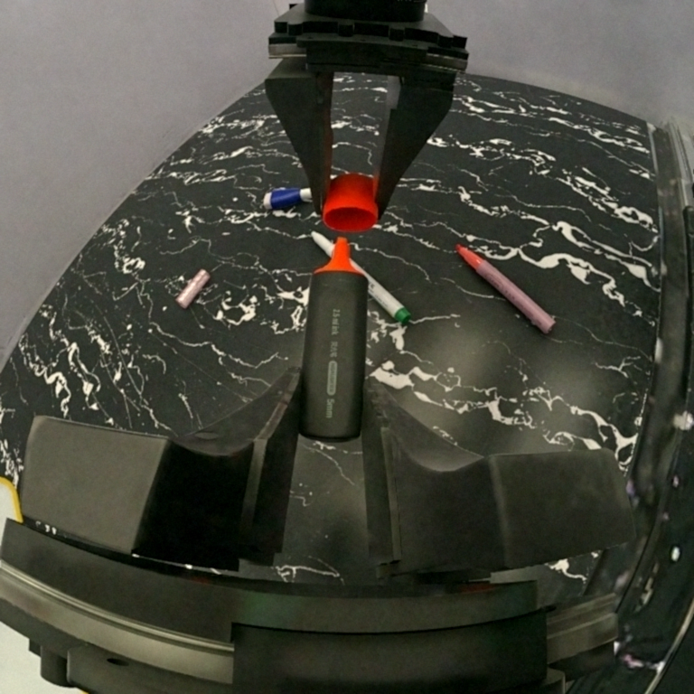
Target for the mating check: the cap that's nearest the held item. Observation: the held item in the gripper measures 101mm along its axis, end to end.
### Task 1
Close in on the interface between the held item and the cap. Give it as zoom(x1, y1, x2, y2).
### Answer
zoom(280, 180, 400, 300)
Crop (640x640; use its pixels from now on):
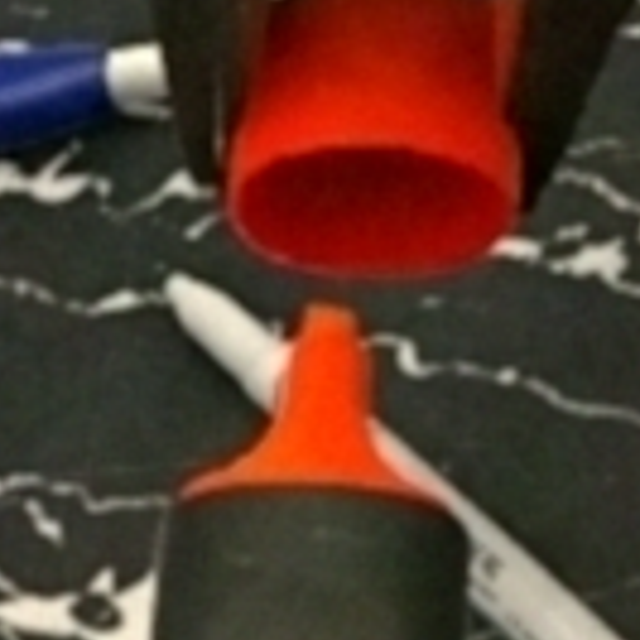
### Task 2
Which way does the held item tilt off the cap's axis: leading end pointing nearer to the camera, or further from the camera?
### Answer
Nearer
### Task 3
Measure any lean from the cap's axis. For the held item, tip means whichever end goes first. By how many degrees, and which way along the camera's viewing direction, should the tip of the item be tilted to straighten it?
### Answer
4.6° away from the camera
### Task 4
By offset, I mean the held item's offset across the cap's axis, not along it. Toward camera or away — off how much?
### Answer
10.1 mm away from the camera.
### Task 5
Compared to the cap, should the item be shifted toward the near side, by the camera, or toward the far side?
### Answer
Toward the near side, 10.1 mm.
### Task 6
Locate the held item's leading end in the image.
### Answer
(331, 306)
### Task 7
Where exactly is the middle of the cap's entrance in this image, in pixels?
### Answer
(372, 211)
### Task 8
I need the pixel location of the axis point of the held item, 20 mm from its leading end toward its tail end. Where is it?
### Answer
(319, 470)
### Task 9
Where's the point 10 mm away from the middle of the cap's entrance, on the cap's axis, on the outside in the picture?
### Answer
(368, 282)
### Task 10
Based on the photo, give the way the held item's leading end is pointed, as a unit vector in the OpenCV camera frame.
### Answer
[0.05, -0.91, 0.42]
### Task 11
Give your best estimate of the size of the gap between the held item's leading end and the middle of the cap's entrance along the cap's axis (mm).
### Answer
2.9
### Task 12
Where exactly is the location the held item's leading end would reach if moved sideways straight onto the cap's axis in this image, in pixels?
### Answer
(371, 231)
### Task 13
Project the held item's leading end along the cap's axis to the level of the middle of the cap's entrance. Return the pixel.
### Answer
(333, 286)
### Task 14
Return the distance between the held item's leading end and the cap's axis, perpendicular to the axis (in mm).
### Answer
10.6
